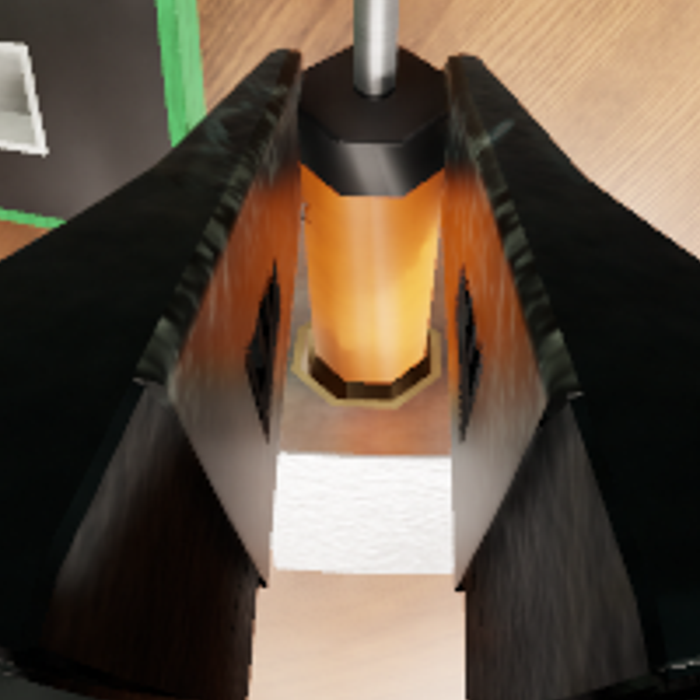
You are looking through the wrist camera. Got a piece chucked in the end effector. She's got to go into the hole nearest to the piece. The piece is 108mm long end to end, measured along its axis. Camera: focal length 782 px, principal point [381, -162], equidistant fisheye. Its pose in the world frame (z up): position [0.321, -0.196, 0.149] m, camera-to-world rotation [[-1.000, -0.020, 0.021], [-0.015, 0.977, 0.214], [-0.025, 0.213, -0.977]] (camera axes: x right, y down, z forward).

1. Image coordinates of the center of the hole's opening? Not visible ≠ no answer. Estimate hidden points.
[367, 352]

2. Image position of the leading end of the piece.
[370, 340]

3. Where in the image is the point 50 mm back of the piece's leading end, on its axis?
[373, 144]

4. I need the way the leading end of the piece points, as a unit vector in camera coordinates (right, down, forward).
[-0.02, 0.92, 0.39]

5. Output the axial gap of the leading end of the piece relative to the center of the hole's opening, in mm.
2 mm

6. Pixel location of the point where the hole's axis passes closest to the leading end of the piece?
[367, 344]

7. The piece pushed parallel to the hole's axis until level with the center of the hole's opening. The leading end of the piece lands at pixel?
[370, 348]

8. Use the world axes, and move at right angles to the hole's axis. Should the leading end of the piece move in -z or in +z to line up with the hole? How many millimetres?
+z, 1 mm

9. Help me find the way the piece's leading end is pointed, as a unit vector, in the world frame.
[0.01, 0.98, -0.19]

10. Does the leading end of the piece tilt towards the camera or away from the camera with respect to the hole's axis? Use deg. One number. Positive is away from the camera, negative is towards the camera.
11

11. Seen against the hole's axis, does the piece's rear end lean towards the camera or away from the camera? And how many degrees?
towards, 11°

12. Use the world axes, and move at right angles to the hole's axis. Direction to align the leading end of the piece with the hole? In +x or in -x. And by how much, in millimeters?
0 mm

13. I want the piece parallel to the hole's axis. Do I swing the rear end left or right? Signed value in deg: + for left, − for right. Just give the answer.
0

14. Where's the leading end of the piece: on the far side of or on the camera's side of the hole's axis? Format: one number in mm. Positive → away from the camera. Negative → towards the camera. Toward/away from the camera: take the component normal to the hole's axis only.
1

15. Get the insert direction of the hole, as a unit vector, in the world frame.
[0.00, 1.00, 0.00]
